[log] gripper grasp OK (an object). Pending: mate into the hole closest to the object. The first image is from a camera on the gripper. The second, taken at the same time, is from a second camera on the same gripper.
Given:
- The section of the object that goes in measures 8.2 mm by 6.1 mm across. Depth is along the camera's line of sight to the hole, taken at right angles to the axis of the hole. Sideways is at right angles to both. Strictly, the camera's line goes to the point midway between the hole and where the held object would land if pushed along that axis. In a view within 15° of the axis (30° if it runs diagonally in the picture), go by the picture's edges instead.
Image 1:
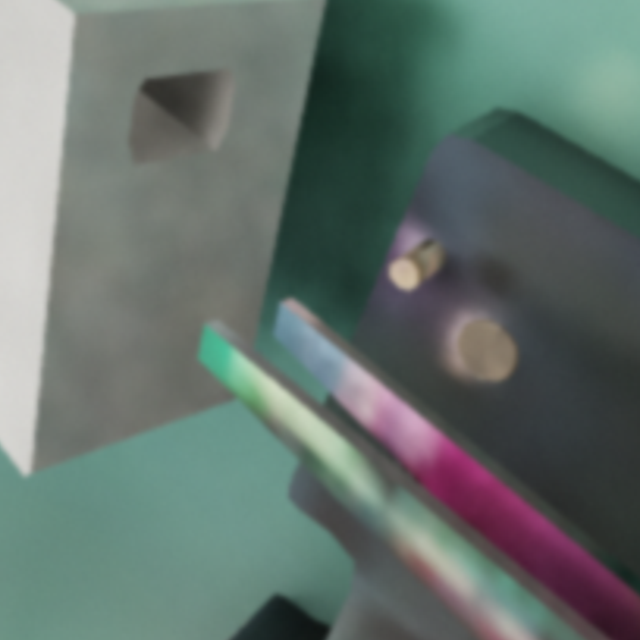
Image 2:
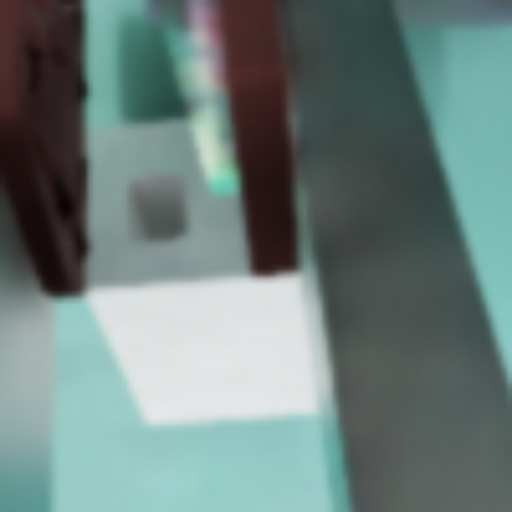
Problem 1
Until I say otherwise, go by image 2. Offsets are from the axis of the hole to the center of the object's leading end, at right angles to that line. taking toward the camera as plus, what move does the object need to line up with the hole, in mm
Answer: -5 mm
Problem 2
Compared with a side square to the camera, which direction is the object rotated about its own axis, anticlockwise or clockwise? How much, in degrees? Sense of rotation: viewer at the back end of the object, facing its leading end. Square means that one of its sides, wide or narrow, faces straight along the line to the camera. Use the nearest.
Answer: Clockwise, 6°
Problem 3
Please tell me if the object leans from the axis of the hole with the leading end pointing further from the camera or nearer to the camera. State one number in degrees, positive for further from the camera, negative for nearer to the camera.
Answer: -1
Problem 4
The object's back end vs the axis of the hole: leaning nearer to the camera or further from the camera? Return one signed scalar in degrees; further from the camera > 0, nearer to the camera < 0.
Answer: 1
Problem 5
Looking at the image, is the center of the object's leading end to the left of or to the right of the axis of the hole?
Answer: Right
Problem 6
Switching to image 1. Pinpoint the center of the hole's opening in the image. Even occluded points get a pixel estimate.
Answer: [182, 116]
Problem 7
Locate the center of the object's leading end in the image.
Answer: [245, 326]
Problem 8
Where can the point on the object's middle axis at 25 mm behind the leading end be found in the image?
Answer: [487, 543]
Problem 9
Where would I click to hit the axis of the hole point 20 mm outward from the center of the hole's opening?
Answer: [342, 239]
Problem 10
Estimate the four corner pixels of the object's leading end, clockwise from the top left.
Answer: [204, 323], [291, 296], [283, 330], [197, 359]
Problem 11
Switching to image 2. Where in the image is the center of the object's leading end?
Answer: [223, 163]
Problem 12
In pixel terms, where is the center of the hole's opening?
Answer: [157, 207]
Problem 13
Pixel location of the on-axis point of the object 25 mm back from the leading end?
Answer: [198, 41]
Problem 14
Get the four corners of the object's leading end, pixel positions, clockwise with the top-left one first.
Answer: [207, 134], [234, 132], [239, 193], [211, 195]
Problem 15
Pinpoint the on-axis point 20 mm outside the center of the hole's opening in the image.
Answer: [132, 129]
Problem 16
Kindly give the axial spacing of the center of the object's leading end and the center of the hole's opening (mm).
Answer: 15 mm
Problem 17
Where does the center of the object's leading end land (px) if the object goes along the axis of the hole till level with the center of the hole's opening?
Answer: [235, 220]
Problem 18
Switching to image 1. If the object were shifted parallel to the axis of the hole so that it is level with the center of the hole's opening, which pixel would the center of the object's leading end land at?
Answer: [137, 228]
